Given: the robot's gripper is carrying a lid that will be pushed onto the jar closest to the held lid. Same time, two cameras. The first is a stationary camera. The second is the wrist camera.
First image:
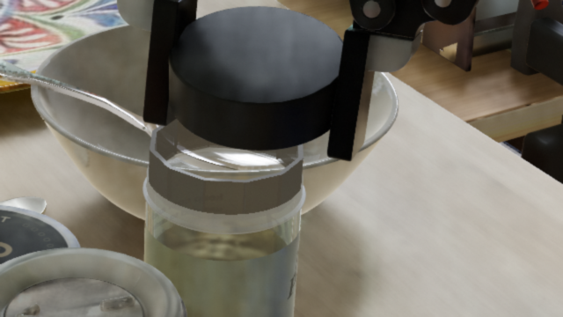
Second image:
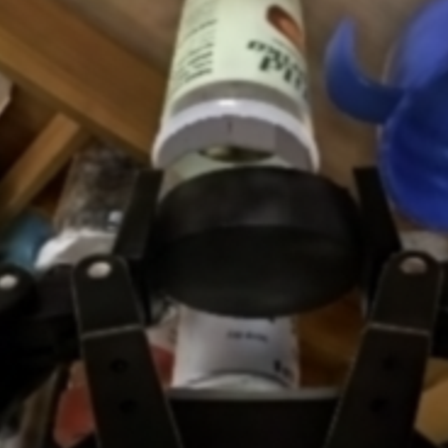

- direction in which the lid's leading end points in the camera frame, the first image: [-0.03, 0.80, 0.60]
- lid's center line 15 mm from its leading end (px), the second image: (257, 277)
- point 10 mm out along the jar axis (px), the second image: (231, 230)
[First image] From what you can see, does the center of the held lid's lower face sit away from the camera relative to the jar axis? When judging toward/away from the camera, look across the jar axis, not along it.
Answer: yes
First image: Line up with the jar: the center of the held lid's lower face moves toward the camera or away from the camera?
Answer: toward
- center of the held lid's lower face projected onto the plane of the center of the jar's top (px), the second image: (257, 186)
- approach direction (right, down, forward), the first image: [-0.07, 0.88, 0.47]
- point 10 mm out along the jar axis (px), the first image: (228, 113)
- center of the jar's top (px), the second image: (233, 202)
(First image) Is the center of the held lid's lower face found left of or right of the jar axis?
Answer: right
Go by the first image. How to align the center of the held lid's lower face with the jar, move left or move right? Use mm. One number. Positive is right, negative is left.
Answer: -8.1
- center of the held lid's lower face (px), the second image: (257, 224)
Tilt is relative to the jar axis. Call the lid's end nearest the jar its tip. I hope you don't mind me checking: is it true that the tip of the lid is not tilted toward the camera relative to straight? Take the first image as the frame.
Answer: Yes
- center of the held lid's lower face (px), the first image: (257, 97)
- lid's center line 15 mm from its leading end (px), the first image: (258, 53)
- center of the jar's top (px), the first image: (227, 144)
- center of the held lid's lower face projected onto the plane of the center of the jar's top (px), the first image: (255, 138)
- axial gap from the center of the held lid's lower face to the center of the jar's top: 13.5 mm
